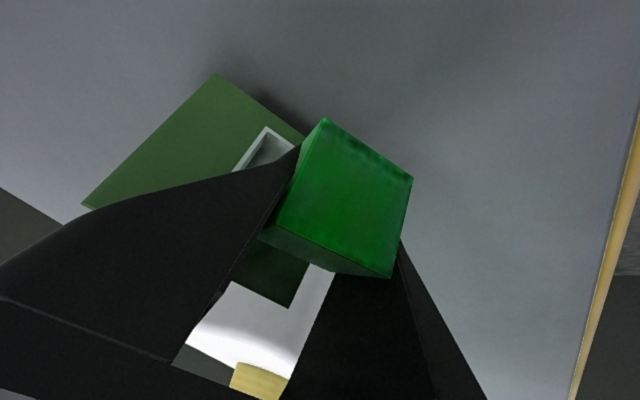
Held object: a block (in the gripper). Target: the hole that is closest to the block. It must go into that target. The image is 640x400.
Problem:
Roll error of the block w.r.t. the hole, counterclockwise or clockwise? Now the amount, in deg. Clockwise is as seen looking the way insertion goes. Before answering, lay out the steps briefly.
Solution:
Across its leading end, its midline runs from (269, 196) to (343, 234)
Matched to the hole, that would run from (271, 192) to (342, 237)
So it's rolled about 6° counterclockwise
=> counterclockwise, 6°
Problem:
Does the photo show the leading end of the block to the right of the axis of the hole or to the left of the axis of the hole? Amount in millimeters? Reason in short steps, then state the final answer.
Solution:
Leading end at (308, 216), hole at (283, 185)
Gap along the axis ≈ 4.2 mm
Pushed straight in, it lands at (305, 217)
Its miss has a component of 22.3 px right
Scale that way ≈ 2.05 px/mm
Offset = 22.3 / 2.05 = 10.9 mm
=> right, 10.9 mm
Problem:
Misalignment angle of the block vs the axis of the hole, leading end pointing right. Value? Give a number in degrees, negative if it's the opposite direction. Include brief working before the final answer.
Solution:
Leading end at (308, 216)
30 mm back along its center line: (342, 202)
If it were straight, that would be at (341, 200)
The difference has a component of 0.7 px right
At about 2.58 px/mm, that's 0.7 / 2.58 = 0.3 mm
Its tail end leans asin(0.3 / 30) = 1° that way, so its leading end points left
=> -1
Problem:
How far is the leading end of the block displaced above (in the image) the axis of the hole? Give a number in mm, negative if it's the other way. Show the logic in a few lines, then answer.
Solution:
Leading end at (308, 216), hole at (283, 185)
Gap along the axis ≈ 4.2 mm
Pushed straight in, it lands at (305, 217)
Its miss has a component of 30.1 px toward the bottom of the picture
Scale that way ≈ 2.07 px/mm
Offset = 30.1 / 2.07 = 14.5 mm
=> -14.5
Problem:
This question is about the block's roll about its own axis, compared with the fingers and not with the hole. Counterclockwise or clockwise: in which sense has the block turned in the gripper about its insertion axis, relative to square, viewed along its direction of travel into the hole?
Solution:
Counterclockwise
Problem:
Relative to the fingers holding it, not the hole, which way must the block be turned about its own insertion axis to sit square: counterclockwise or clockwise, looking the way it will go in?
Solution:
Clockwise
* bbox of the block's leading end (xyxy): [249, 161, 354, 272]
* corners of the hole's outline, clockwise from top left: (267, 131), (333, 177), (300, 242), (220, 194)
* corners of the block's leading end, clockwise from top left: (286, 161), (354, 200), (330, 272), (249, 236)
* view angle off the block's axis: 24°
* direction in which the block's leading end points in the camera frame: [-0.43, 0.21, 0.88]
